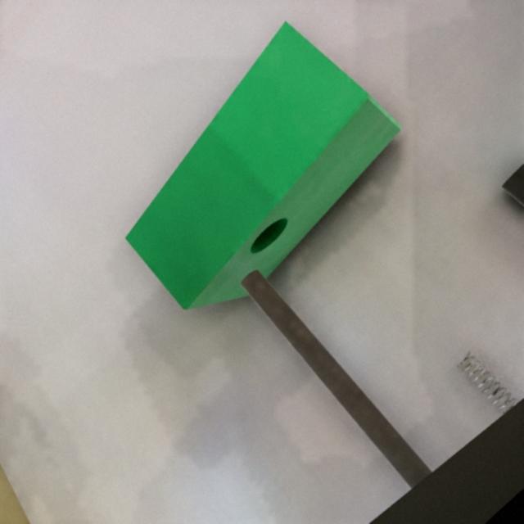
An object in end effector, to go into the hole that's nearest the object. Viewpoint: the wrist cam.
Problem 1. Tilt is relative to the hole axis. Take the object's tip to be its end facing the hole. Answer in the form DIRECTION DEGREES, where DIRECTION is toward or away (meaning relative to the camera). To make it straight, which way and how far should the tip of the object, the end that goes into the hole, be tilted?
toward 4

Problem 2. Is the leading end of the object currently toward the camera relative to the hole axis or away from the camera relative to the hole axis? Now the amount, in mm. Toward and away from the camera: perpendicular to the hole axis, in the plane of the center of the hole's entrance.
toward, 7.9 mm

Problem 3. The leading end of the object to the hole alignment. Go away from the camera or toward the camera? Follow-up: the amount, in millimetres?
away, 7.9 mm

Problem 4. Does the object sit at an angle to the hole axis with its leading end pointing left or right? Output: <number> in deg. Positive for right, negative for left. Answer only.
+1

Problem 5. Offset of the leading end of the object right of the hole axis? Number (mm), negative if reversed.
-8.5

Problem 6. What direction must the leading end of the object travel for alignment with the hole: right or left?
right

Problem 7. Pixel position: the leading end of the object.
(249, 277)

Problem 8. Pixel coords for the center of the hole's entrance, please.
(269, 236)

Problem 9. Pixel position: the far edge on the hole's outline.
(273, 242)

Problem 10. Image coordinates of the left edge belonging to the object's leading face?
(241, 285)

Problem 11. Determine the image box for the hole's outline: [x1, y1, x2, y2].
[250, 218, 287, 253]

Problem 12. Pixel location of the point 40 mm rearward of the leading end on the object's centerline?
(399, 453)

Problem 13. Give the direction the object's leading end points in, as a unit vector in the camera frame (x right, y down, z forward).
[-0.62, -0.71, 0.34]

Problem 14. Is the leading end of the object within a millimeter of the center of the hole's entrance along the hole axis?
no

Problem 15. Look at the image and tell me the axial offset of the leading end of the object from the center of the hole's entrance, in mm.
6.1 mm

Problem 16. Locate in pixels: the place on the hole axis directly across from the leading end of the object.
(288, 256)
